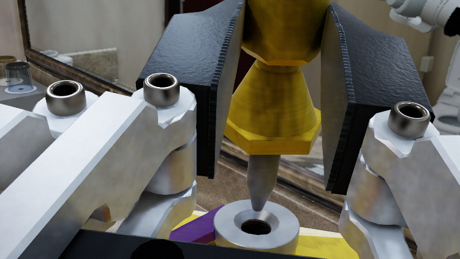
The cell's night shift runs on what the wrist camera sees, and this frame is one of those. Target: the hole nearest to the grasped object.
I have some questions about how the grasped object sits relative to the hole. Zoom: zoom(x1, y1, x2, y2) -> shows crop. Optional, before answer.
zoom(200, 129, 330, 259)
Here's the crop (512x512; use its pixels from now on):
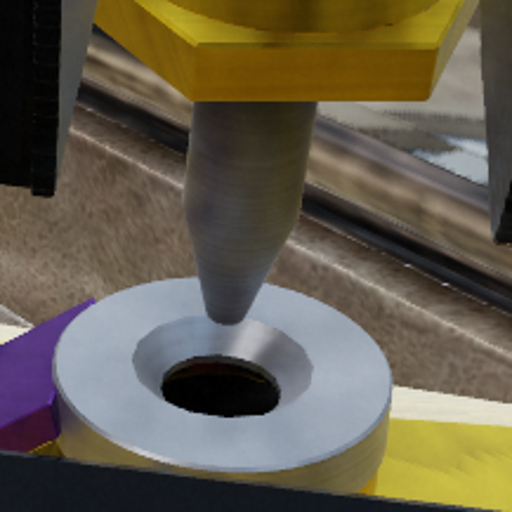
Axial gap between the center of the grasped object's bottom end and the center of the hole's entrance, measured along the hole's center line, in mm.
4 mm
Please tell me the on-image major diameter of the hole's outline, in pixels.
166 px
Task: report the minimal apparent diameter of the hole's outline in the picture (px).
93 px
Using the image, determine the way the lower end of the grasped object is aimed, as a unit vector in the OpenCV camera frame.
[-0.07, 0.85, 0.52]
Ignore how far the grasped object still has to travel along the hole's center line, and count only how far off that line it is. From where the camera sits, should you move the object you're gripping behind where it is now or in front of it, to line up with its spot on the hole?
In front
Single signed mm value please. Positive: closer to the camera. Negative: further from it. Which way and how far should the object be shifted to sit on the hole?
2
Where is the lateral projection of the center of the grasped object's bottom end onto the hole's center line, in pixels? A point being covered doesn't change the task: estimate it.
(225, 321)
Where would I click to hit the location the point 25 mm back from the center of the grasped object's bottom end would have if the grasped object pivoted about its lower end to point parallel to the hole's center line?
(243, 51)
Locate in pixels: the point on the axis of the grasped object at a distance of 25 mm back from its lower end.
(259, 77)
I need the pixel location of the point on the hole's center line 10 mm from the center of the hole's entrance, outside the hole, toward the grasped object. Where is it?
(229, 265)
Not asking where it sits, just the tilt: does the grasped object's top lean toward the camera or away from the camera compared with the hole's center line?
toward
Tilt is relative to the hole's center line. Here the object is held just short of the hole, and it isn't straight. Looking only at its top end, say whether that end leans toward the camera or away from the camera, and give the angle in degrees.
Toward the camera, 9.5°
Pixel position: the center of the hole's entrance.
(222, 363)
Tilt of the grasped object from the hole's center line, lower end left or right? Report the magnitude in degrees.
left, 3.2°
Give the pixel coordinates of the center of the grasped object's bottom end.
(225, 311)
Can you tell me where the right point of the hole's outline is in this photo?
(306, 371)
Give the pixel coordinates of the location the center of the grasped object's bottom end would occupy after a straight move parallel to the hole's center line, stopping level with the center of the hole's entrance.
(222, 353)
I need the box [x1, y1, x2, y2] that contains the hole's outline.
[139, 318, 304, 413]
